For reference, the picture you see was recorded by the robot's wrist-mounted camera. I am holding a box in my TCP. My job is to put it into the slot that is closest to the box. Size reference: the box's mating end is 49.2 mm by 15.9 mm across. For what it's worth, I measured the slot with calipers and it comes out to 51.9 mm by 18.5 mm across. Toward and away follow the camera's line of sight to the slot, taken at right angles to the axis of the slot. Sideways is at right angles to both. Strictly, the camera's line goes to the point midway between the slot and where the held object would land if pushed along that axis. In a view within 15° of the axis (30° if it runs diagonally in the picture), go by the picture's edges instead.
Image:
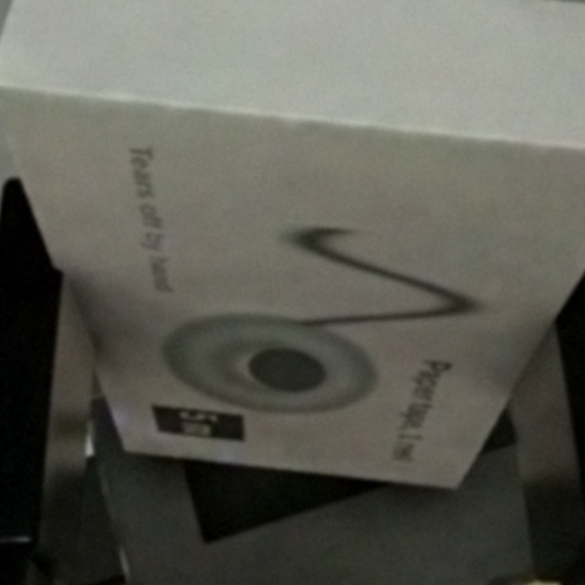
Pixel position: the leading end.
[295, 418]

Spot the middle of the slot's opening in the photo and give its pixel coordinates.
[347, 433]

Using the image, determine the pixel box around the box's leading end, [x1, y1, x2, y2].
[124, 351, 459, 489]

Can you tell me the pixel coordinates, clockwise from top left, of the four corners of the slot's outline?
[170, 425], [473, 335], [520, 442], [204, 544]

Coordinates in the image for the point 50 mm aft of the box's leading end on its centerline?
[310, 276]

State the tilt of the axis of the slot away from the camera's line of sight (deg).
19 degrees

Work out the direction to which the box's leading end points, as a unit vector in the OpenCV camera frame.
[-0.02, 0.52, 0.85]

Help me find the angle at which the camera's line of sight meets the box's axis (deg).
18 degrees

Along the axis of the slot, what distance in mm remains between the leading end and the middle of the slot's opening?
6.1 mm

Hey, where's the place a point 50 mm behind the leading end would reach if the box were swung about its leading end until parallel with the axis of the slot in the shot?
[339, 278]

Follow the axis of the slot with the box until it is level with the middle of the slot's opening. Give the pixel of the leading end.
[291, 430]

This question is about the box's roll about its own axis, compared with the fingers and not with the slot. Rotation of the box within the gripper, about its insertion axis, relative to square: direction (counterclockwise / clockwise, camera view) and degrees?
clockwise, 7°

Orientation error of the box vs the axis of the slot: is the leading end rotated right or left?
Right

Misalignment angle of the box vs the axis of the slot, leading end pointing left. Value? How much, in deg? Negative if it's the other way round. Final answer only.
-4

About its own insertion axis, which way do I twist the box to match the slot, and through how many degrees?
Counterclockwise, through 24 degrees.

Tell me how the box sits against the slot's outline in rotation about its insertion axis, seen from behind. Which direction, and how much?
Clockwise, 24 degrees
